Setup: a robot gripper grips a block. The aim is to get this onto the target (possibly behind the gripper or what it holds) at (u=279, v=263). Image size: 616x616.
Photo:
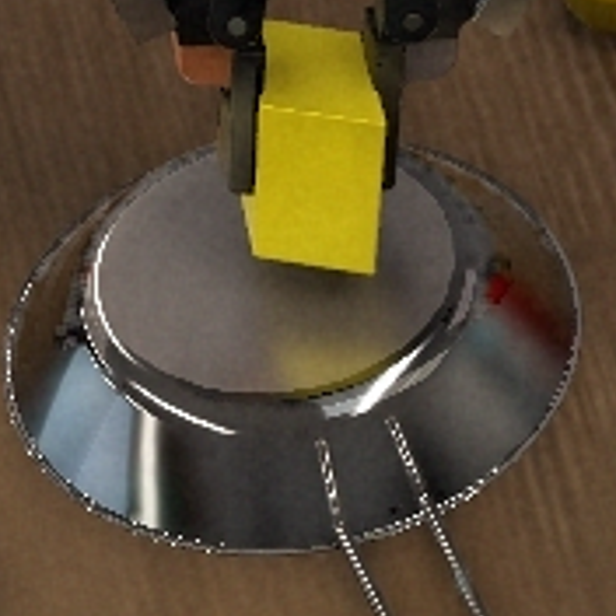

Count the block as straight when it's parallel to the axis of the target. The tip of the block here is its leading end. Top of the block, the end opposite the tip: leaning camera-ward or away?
Away
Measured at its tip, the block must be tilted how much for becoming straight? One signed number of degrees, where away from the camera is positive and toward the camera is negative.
+10°
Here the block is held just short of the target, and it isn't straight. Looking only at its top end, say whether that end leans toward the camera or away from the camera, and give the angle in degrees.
Away from the camera, 10°
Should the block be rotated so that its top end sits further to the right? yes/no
no
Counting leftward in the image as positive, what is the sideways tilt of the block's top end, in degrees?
-10°
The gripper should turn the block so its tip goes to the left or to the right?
So the tip goes to the right.
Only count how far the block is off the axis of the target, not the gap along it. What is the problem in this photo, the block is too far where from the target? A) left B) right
B
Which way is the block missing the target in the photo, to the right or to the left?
It's missing it to the right.
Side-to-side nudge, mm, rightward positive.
-7.0 mm
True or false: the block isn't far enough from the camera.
False
